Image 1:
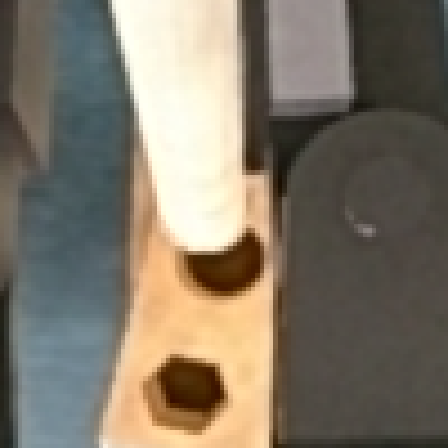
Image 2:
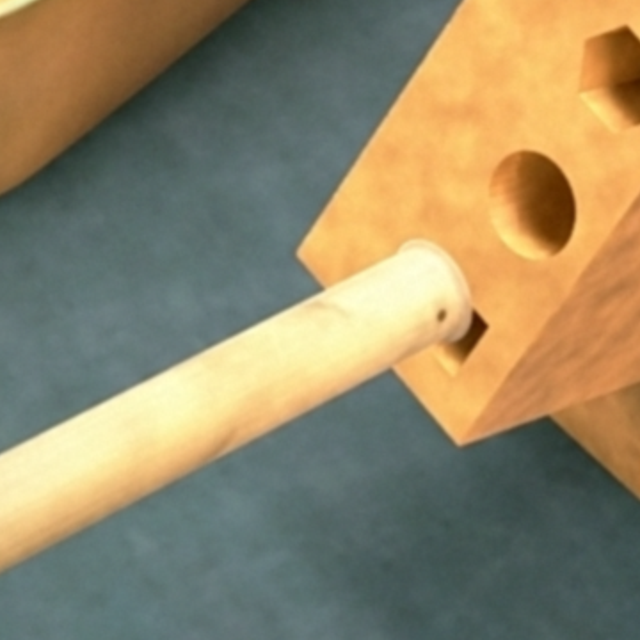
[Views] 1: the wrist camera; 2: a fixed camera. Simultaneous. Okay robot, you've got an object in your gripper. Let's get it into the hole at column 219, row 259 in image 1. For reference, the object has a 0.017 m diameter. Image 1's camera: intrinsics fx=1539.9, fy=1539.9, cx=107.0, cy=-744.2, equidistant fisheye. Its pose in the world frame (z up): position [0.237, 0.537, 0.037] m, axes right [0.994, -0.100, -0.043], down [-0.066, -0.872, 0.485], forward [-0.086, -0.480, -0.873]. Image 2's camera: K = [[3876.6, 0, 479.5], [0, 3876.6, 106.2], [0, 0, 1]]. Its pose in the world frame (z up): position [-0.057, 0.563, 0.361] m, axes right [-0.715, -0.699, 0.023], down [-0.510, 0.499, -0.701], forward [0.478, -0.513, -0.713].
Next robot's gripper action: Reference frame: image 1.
Tilt the object's rear end 13° down in the image, pivoting on its leading end. Move the object 1.7 mm right and 10.4 mm down in the image. Then slide it straight in.
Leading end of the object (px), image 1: (204, 207)
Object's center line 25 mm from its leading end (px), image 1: (200, 173)
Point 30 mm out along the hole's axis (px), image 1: (212, 263)
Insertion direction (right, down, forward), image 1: [0.11, 0.59, 0.80]
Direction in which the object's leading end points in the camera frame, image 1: [0.08, 0.75, 0.65]
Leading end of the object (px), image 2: (432, 290)
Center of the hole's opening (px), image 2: (531, 204)
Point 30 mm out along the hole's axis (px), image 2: (411, 239)
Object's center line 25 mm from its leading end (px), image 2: (316, 350)
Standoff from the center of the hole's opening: 21.6 mm
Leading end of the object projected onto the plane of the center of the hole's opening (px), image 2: (518, 264)
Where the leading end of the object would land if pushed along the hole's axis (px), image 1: (210, 208)
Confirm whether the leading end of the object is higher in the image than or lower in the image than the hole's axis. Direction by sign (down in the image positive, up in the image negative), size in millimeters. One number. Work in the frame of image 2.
+8.5
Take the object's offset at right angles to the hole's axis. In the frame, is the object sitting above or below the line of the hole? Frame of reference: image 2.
Below
